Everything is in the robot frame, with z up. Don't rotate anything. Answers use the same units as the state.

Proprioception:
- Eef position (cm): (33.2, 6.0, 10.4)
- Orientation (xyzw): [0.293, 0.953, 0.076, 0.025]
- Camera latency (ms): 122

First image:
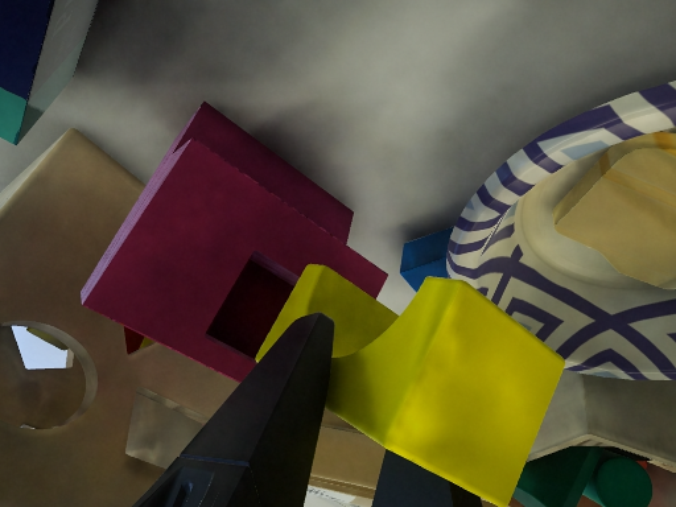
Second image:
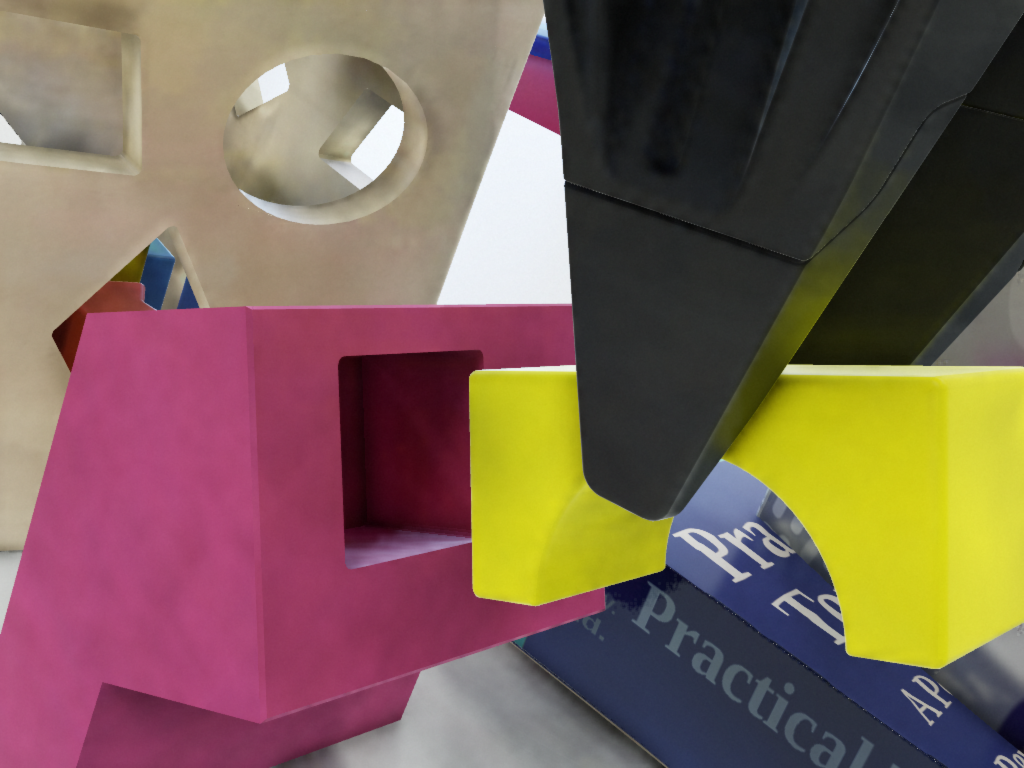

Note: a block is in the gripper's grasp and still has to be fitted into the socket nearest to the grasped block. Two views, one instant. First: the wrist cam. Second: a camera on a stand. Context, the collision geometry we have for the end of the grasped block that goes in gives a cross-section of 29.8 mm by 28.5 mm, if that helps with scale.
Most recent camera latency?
122 ms

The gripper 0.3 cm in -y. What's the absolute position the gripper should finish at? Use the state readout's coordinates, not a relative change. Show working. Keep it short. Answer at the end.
Now at (33.2, 6.0, 10.4)
Move by (0.0, -0.3, 0.0)
x: 33.2 + 0.0 = 33.2
y: 6.0 - 0.3 = 5.7
z: 10.4 + 0.0 = 10.4
=> (33.2, 5.7, 10.4)
